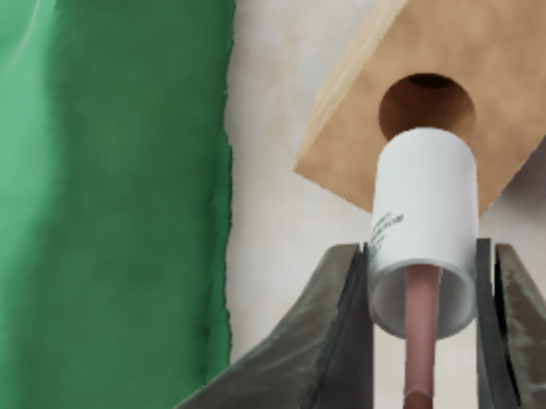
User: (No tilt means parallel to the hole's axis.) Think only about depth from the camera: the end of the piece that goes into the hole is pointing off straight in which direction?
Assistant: Toward the camera
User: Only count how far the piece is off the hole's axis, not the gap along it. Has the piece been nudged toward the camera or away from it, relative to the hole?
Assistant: Toward it
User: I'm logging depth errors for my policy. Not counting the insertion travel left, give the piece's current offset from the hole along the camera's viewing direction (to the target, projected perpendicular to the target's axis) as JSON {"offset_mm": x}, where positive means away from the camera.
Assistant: {"offset_mm": -4}
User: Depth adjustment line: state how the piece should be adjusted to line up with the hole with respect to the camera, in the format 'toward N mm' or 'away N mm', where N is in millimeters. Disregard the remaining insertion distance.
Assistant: away 4 mm
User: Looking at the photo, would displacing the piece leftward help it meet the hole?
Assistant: Yes
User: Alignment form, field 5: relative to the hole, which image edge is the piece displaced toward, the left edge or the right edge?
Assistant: Right edge
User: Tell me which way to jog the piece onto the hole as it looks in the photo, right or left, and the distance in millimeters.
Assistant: Left, 1 millimeter
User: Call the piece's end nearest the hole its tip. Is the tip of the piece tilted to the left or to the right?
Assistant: The tip is tilted to the left.
